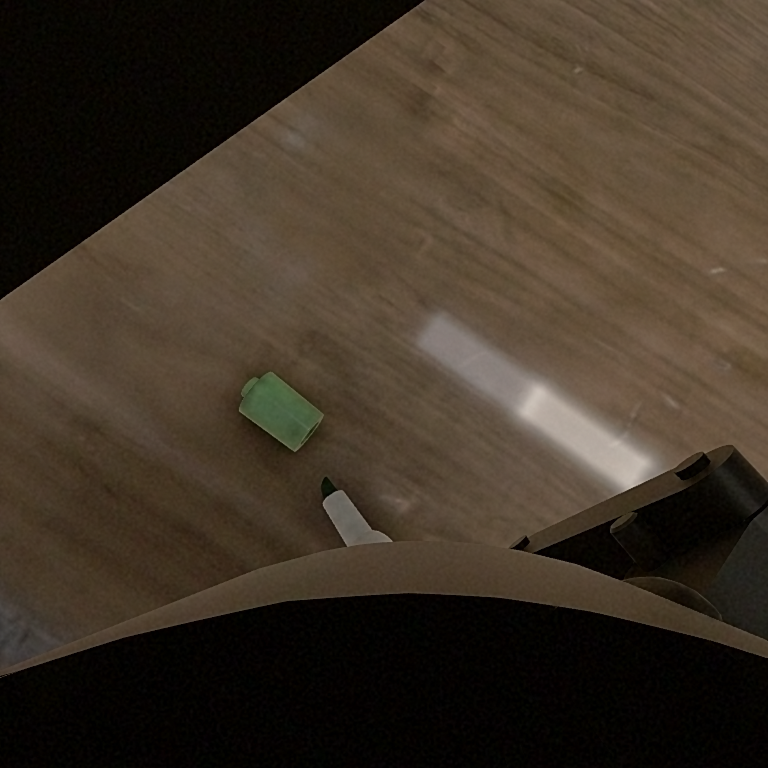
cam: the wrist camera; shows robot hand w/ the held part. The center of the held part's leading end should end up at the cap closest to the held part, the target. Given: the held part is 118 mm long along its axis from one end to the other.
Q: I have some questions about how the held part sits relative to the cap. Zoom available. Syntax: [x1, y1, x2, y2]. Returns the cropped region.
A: [230, 370, 450, 590]
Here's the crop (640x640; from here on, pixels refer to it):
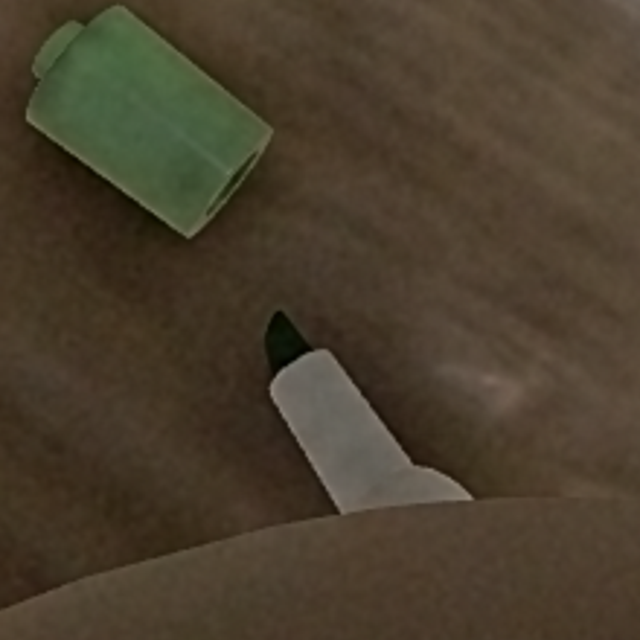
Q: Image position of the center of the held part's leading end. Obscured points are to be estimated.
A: [271, 317]
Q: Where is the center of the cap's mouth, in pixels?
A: [231, 183]
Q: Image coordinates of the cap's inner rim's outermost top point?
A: [257, 150]
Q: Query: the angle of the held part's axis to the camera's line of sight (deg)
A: 72 degrees
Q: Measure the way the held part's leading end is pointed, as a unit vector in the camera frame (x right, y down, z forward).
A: [-0.57, -0.73, 0.37]
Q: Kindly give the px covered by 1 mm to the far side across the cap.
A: 0.9
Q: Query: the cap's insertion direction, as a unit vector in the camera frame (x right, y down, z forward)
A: [-0.79, -0.61, 0.04]
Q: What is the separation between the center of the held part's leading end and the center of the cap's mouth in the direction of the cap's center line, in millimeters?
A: 13.0 mm
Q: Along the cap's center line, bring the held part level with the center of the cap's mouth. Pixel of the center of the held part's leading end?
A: [181, 247]
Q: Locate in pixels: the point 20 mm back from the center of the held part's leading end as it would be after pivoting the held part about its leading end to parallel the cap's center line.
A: [410, 426]
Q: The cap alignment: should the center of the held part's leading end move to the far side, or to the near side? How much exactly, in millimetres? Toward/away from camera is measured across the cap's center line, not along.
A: Unclear from this view: somewhere between 10.0 mm to the near side and 4.0 mm to the far side. I'd look again from closer, or from another side.
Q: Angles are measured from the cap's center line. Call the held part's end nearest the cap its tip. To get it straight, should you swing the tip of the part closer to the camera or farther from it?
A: closer
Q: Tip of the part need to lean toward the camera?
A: Yes
